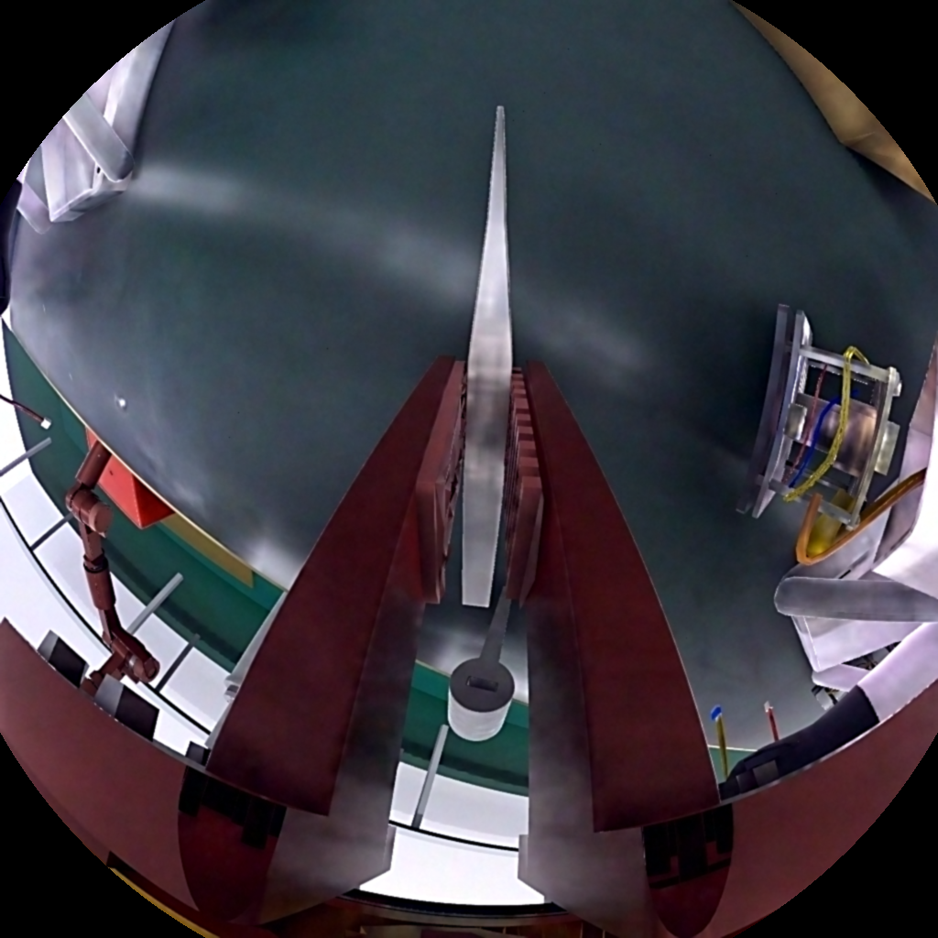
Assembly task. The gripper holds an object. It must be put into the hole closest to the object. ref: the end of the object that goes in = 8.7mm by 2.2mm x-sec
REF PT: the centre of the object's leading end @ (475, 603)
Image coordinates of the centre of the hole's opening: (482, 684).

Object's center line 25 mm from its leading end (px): (480, 549)
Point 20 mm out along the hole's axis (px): (487, 657)
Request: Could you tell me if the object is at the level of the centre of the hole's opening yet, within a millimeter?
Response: No
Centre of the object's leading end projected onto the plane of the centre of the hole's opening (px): (469, 658)
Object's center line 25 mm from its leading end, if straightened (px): (481, 544)
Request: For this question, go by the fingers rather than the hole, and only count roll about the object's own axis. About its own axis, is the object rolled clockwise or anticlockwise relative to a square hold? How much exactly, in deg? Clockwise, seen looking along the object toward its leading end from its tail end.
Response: Clockwise, 3.5°
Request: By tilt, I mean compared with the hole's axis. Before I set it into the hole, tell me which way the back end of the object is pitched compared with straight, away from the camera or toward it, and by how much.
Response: Toward the camera by 4.3°
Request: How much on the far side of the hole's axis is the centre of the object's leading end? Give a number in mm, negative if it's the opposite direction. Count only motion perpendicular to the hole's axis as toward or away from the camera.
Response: 10.8
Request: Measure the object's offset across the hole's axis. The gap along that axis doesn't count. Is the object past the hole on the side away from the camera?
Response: Yes
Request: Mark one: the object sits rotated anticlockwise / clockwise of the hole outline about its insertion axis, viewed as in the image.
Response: anticlockwise
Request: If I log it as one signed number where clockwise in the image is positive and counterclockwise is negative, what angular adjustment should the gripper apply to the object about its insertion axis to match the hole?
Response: 7.7°
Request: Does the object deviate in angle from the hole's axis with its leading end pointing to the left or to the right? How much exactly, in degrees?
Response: Right, 0.5°
